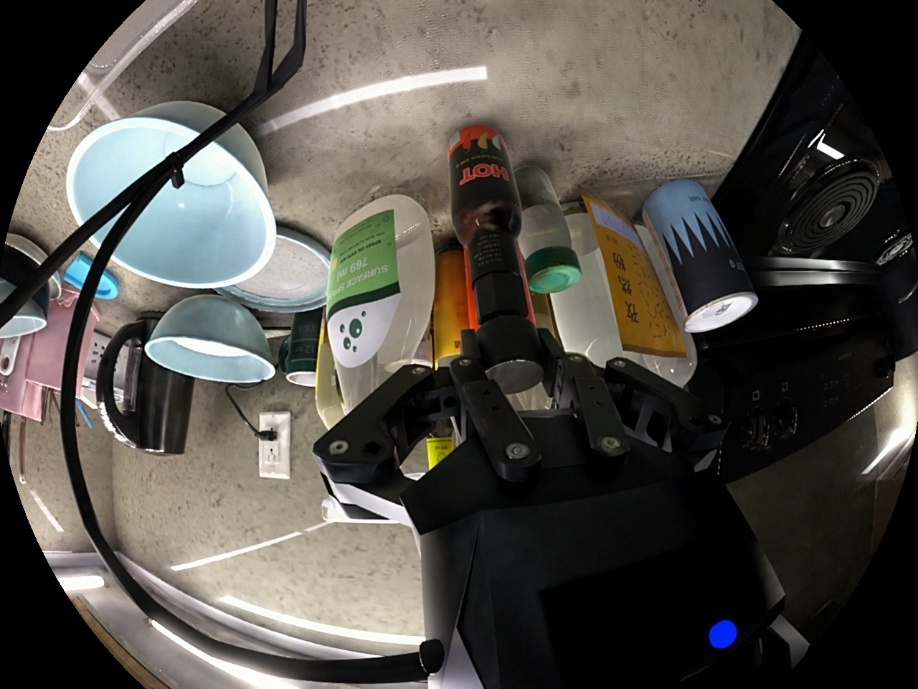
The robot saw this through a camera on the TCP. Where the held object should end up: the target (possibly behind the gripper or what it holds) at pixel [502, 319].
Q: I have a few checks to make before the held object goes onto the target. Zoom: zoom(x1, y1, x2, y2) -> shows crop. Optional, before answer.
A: zoom(410, 270, 530, 390)
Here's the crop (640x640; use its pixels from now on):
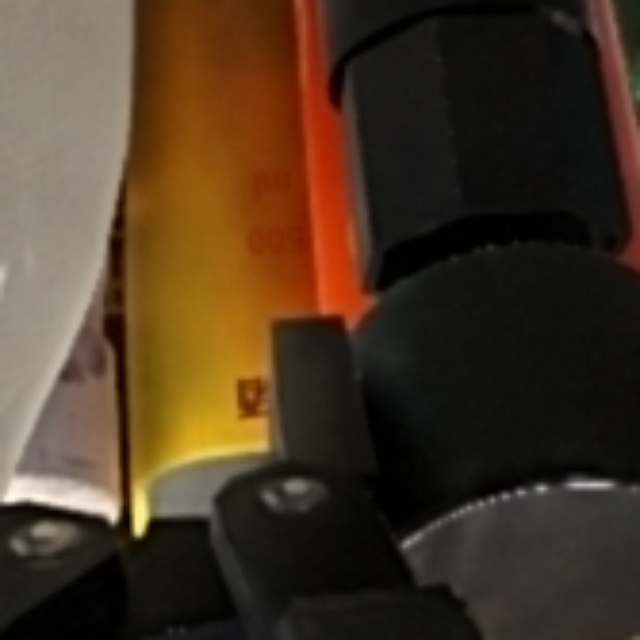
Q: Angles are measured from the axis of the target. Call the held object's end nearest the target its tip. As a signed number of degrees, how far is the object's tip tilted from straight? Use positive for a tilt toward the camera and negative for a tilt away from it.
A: -18°
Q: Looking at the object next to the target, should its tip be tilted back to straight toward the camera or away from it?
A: Its tip should be tilted back toward the camera.
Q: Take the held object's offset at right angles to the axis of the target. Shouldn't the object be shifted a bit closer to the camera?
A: No
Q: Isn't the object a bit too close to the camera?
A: Yes
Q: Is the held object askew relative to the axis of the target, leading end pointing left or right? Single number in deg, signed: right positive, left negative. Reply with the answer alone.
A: -2
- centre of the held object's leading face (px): [507, 360]
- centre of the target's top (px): [494, 264]
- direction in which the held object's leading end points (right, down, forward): [-0.06, -0.79, 0.61]
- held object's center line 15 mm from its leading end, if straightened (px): [527, 507]
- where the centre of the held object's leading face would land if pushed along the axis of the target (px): [492, 250]
